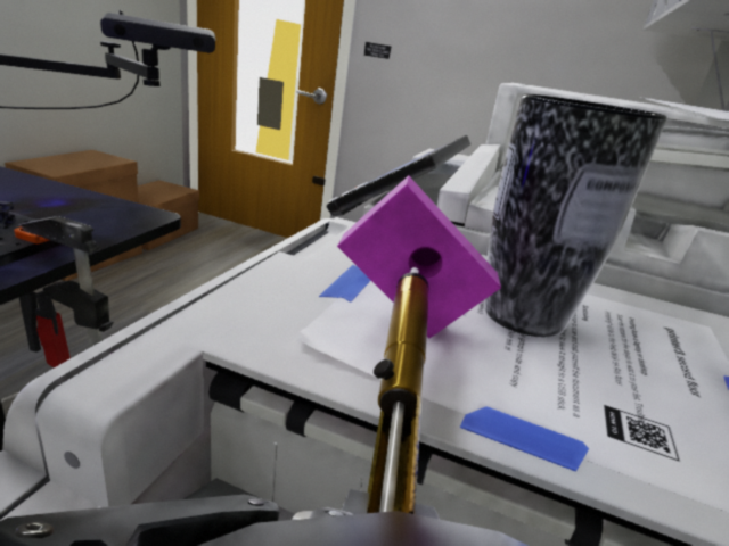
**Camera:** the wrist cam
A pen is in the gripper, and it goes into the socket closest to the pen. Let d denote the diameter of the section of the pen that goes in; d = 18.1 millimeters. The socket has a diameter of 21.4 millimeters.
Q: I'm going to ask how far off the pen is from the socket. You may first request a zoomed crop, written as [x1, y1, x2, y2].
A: [360, 220, 480, 340]
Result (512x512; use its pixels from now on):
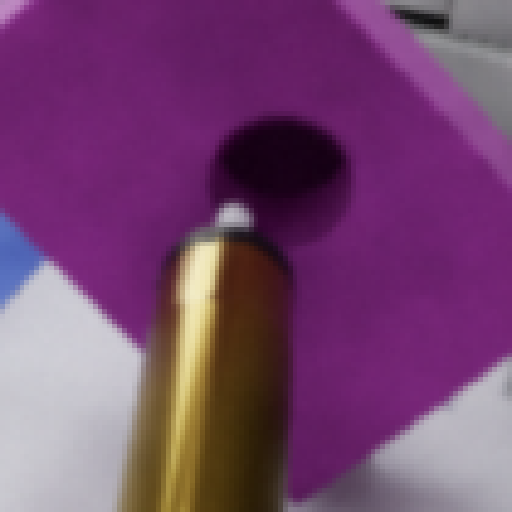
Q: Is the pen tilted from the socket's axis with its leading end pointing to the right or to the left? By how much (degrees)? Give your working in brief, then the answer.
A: Leading end at [234, 218]
50 mm back along its center line: [213, 393]
If it were straight, that would be at [216, 376]
The difference has a component of 1.4 px to the left
At about 7.93 px/mm, that's 1.4 / 7.93 = 0.2 mm
Its rear end leans asin(0.2 / 50) = 0° that way
Final answer: 0°
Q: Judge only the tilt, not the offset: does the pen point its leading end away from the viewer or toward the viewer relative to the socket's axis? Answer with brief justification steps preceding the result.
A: If it were straight, the pen would be seen about 24° from end-on
It's seen about 27° from end-on
Its rear end leans 27 - 24 = 3° away from the viewer, so its leading end points toward the viewer
Final answer: toward
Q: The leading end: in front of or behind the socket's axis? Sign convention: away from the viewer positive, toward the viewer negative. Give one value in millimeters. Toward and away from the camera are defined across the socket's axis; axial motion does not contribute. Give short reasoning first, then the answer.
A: Leading end at [234, 218], socket at [279, 183]
Gap along the axis ≈ 0.4 mm
Pushed straight in, it lands at [234, 217]
Its miss has a component of 37.2 px away from the viewer
Scale that way ≈ 6.13 px/mm
Offset = 37.2 / 6.13 = 6.1 mm
Final answer: 6.1
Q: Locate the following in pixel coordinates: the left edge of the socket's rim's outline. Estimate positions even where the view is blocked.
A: [207, 177]
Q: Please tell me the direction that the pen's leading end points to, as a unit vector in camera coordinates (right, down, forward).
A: [0.15, -0.45, 0.88]
